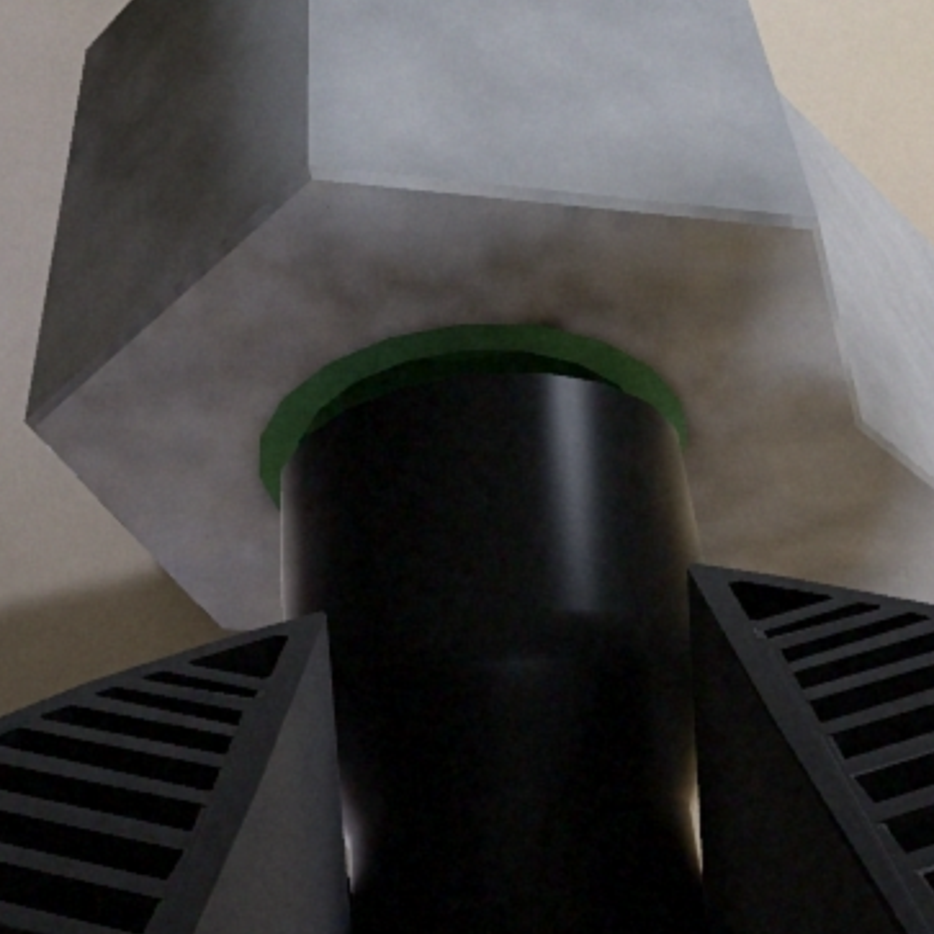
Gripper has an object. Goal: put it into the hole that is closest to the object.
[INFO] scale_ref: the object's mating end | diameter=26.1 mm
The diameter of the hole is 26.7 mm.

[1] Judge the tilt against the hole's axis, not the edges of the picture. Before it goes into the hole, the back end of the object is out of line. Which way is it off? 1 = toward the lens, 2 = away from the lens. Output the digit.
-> 2
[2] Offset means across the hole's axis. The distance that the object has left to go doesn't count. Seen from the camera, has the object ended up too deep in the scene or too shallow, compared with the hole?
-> Too shallow
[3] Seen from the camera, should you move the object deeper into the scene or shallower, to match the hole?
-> Deeper
